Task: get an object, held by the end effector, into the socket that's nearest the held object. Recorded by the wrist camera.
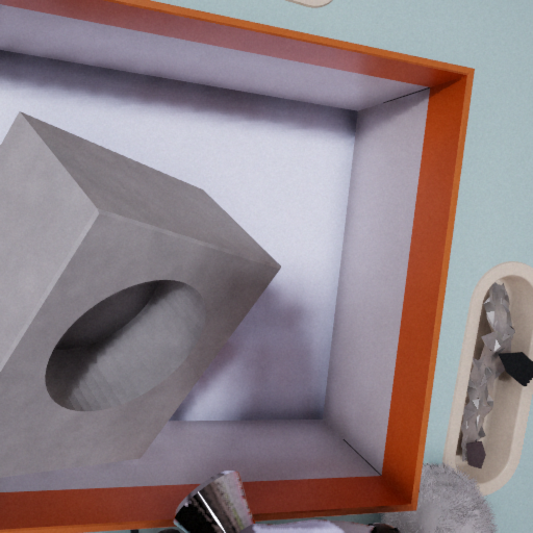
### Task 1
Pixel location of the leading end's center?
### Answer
x=204, y=492

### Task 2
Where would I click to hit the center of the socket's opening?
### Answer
x=132, y=348

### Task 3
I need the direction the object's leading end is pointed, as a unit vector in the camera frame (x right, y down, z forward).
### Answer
[-0.60, -0.65, 0.47]

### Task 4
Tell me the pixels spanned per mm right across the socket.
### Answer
5.0

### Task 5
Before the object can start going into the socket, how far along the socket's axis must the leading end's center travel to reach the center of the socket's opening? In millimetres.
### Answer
35.4 mm

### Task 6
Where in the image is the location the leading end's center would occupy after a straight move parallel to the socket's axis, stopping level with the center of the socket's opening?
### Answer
x=109, y=348

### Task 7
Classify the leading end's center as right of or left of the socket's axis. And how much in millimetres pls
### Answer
Left, 3.6 mm

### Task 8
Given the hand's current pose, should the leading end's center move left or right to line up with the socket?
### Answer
Right

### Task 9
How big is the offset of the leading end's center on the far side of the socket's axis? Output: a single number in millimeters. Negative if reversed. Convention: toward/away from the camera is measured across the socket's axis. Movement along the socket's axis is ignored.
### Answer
-4.4

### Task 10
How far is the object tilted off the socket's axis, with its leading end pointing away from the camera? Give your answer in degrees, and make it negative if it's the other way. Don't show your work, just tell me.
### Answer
-5.3

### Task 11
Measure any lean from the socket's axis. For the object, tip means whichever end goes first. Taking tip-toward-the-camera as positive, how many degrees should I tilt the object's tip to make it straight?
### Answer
-5.3 degrees
